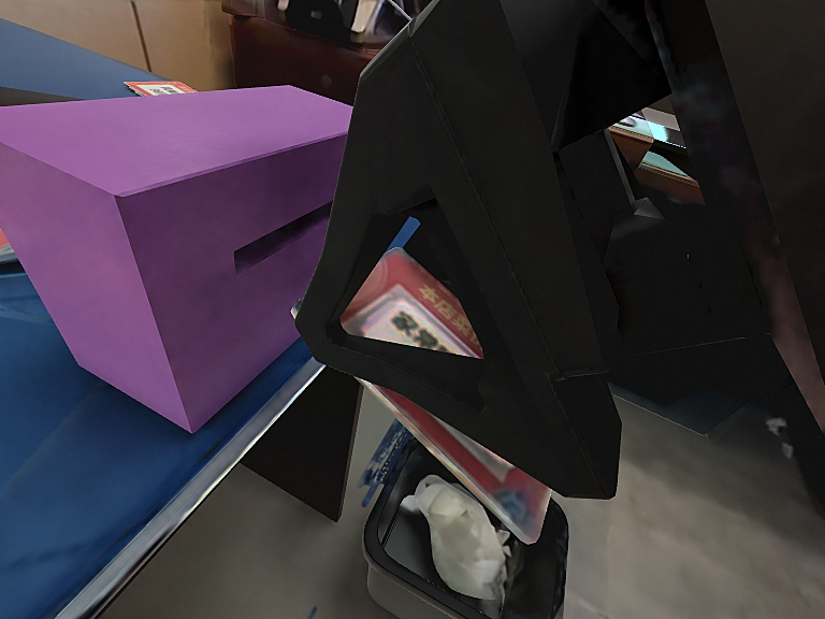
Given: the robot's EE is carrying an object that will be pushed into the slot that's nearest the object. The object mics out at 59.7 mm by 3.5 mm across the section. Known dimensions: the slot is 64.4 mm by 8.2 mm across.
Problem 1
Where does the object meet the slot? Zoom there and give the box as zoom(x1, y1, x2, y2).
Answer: zoom(150, 60, 530, 440)
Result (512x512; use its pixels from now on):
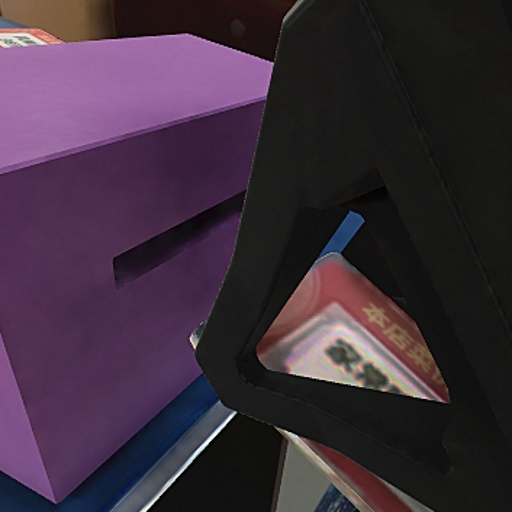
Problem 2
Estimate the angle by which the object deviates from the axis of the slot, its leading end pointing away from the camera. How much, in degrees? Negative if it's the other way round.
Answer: -4
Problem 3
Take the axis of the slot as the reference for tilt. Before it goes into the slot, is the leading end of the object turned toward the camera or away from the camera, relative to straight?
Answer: toward
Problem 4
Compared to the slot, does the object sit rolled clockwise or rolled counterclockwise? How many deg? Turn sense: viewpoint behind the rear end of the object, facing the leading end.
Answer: 2 degrees clockwise
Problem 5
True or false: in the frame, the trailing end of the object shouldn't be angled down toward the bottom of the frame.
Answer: True
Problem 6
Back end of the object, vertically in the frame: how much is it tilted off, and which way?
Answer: 19°, down
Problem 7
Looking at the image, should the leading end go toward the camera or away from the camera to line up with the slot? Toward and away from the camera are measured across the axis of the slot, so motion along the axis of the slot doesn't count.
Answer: toward
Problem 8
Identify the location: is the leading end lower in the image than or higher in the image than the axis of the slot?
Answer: lower
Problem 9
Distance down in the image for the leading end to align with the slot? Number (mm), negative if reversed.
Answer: -8.7
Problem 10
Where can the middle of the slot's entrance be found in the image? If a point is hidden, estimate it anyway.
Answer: [209, 222]
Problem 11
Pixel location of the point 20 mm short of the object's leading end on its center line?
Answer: [327, 338]
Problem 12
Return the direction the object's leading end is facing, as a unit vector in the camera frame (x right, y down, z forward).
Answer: [-0.73, -0.68, 0.10]
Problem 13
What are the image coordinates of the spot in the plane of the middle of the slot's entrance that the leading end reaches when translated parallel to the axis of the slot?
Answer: [204, 256]
